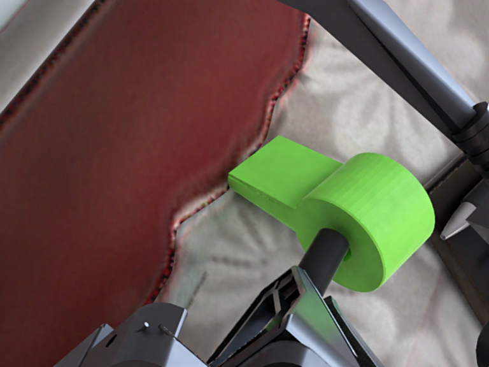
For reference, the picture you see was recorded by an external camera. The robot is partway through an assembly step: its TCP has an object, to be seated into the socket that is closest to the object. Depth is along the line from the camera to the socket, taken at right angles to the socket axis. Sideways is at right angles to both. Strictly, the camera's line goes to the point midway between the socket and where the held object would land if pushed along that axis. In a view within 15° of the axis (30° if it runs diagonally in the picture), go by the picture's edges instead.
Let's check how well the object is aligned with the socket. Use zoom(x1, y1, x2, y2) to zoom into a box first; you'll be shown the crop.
zoom(260, 180, 380, 300)
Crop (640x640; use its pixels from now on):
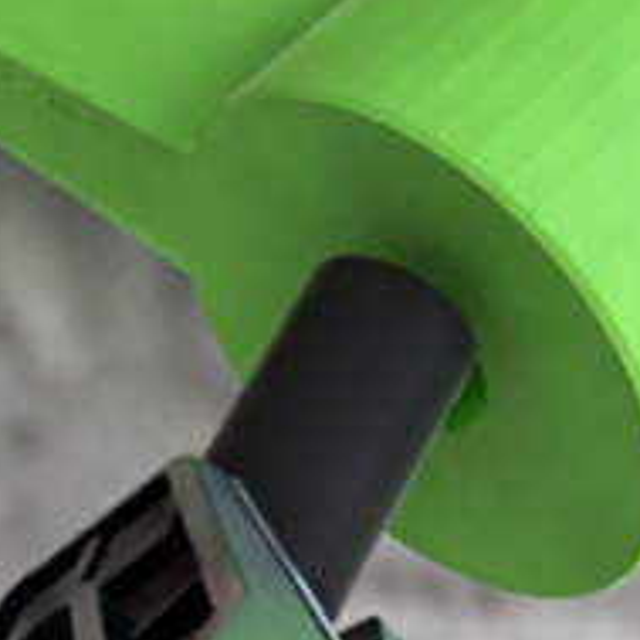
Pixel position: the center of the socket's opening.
(408, 352)
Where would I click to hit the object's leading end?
(390, 321)
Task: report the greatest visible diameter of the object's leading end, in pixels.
189
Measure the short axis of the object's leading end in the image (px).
104
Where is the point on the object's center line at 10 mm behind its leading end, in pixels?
(313, 457)
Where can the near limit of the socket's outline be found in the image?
(448, 316)
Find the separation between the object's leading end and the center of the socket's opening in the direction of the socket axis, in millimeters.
3
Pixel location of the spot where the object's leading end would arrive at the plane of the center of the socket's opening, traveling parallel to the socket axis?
(422, 292)
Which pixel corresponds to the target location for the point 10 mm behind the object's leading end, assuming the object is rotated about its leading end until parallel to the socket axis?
(273, 428)
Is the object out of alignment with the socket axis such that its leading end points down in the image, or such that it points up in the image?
up
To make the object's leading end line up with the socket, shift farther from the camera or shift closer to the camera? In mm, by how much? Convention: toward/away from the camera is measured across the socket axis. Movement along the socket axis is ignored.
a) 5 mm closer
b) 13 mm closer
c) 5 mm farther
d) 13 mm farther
c
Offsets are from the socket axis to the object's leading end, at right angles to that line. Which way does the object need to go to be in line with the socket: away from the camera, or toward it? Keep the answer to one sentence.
It needs to go away from the camera.
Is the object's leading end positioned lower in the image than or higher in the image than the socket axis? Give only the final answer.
higher
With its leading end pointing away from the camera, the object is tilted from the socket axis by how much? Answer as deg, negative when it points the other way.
+3
